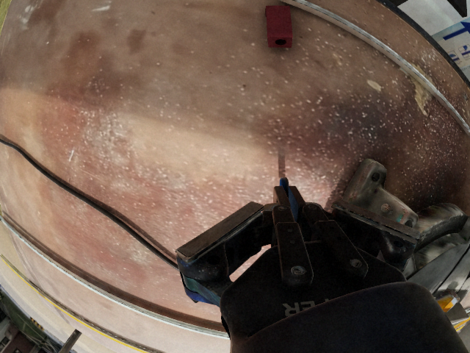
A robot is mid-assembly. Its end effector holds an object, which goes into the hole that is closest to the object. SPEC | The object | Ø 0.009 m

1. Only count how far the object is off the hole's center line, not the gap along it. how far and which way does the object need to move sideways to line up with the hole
2 mm left

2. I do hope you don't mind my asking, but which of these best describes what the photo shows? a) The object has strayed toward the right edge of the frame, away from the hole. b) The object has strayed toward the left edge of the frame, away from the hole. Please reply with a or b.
a

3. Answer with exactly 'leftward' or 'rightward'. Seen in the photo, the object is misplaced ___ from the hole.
rightward
